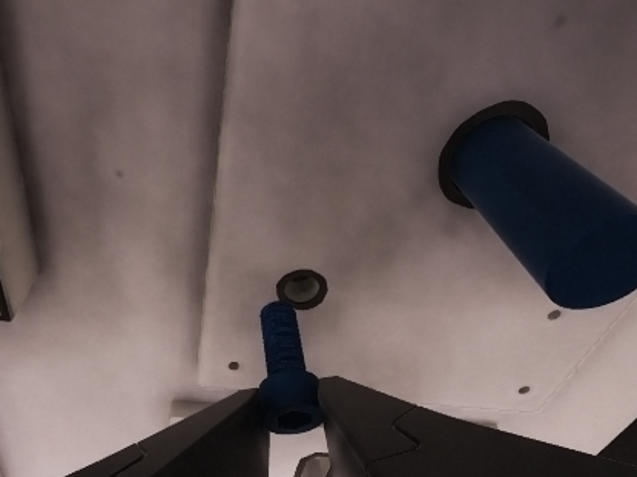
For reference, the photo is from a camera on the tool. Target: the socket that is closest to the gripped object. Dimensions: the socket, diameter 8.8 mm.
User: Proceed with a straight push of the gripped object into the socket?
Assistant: No. Swing the gripped object's rear end 11 degrees nearer to the camera, pivoting on its leading end. Move the gripped object 6.6 mm to the right and 2.5 mm further from the camera. Then guide it straight in.
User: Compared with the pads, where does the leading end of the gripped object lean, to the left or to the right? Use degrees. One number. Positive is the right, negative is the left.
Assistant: -3
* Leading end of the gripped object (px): (277, 313)
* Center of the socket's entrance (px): (302, 290)
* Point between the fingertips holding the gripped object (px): (297, 397)
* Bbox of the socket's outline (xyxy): [284, 275, 319, 304]
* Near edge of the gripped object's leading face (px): (275, 301)
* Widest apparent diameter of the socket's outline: 35 px
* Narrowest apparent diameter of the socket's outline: 28 px
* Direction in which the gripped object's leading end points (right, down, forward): [-0.08, -0.79, 0.61]
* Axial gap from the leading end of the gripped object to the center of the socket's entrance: 10.6 mm
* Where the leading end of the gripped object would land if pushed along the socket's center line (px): (274, 286)
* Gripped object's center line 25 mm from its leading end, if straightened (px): (286, 394)
